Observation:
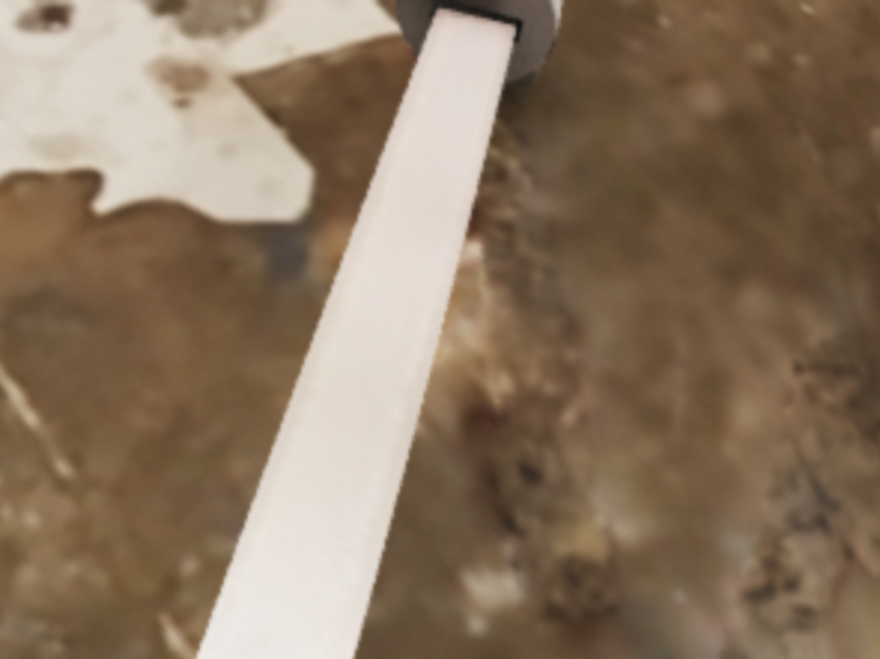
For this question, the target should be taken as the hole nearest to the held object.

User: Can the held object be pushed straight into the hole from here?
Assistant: No. Turn the held object 2° clockwise, as seen from its rear end. Then guide it straight in.
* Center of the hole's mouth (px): (476, 18)
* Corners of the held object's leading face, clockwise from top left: (438, 7), (516, 26), (513, 37), (436, 18)
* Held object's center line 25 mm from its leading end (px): (462, 65)
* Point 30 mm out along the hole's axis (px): (460, 69)
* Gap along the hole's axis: 2.2 mm
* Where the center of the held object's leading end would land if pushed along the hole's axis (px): (477, 18)
